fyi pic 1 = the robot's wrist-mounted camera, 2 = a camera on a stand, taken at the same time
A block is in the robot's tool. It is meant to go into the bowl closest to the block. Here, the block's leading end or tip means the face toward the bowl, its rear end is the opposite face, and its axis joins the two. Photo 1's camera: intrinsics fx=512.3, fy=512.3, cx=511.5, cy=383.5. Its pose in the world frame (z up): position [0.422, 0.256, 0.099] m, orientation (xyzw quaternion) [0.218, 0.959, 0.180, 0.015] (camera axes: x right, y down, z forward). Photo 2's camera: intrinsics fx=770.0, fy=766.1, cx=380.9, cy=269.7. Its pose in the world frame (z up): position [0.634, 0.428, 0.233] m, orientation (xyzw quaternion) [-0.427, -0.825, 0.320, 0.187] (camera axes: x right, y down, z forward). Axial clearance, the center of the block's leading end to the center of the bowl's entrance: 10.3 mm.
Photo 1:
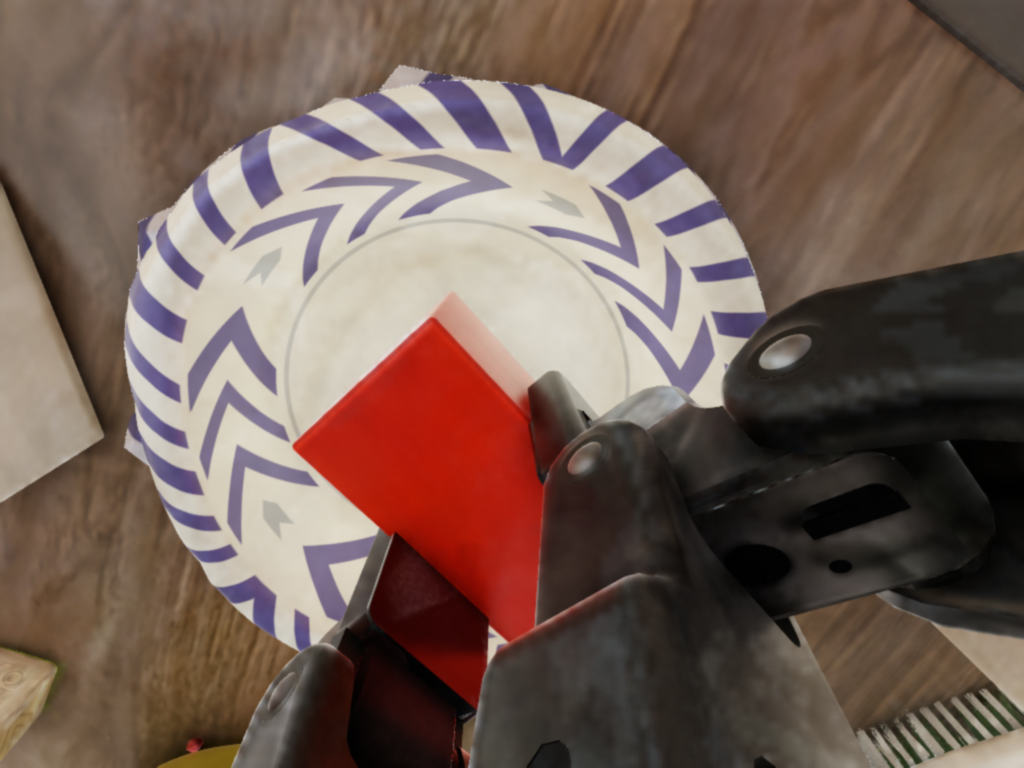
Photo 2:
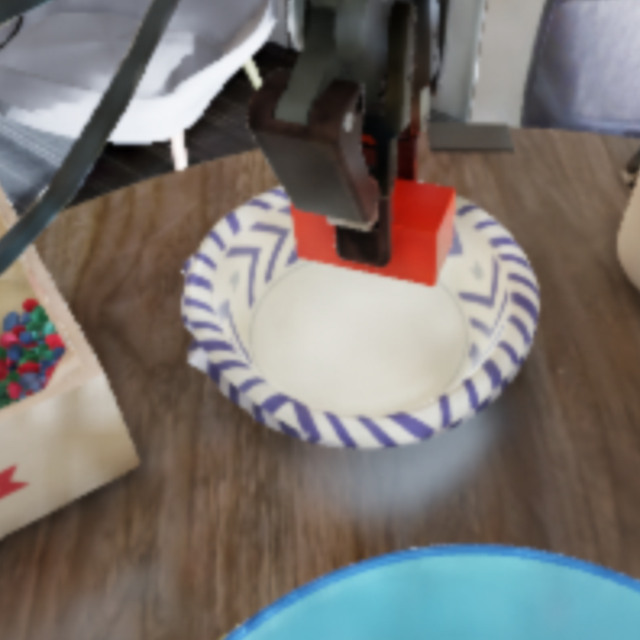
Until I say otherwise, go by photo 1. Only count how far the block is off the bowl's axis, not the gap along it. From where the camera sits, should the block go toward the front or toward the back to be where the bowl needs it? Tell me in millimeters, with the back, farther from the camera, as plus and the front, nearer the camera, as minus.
+6.4 mm
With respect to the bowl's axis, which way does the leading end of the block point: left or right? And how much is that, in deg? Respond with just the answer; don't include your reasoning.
Right, 1°
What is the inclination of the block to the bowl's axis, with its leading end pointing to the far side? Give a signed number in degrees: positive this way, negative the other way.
3
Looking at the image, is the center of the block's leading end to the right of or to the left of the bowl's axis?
Right
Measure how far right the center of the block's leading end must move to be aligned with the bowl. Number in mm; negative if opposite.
-8.3
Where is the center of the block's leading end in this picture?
(500, 443)
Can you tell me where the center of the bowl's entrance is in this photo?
(463, 447)
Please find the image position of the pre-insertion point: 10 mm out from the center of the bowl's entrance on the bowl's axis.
(461, 469)
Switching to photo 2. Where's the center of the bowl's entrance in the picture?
(364, 282)
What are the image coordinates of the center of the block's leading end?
(375, 250)
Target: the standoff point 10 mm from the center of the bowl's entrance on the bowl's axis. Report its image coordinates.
(365, 266)
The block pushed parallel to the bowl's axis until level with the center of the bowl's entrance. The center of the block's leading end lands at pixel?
(374, 266)
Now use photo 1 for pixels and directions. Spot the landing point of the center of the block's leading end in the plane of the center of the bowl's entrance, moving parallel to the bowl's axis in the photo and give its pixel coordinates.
(499, 423)
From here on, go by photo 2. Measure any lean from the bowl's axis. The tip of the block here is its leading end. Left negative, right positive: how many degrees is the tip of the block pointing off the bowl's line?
3°
